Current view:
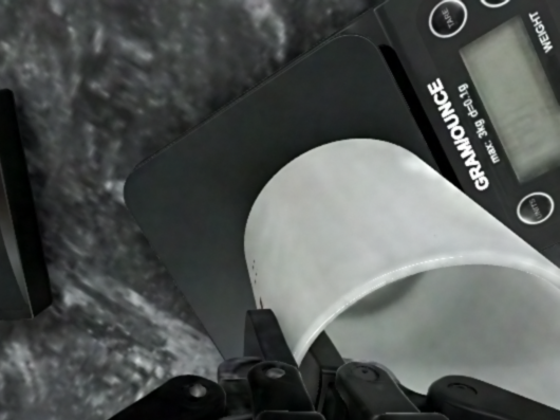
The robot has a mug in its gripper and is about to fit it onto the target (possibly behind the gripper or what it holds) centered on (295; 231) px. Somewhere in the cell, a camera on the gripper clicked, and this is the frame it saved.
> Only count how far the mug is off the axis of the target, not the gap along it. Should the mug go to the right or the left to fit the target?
It should go to the left.

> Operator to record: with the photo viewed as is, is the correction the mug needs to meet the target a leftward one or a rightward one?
Leftward

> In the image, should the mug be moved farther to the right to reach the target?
No

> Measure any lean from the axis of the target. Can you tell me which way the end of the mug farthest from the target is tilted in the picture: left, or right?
Right

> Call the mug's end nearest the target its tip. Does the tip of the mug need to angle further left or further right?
Further right

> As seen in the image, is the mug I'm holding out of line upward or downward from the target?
upward

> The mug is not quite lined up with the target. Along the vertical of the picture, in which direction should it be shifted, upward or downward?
Downward

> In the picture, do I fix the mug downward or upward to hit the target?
Fix it downward in the picture.

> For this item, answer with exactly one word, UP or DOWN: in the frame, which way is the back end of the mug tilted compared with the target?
DOWN

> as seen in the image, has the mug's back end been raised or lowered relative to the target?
it's been lowered.

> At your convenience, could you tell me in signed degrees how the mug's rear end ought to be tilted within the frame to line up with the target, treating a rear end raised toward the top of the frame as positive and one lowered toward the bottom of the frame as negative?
+10°
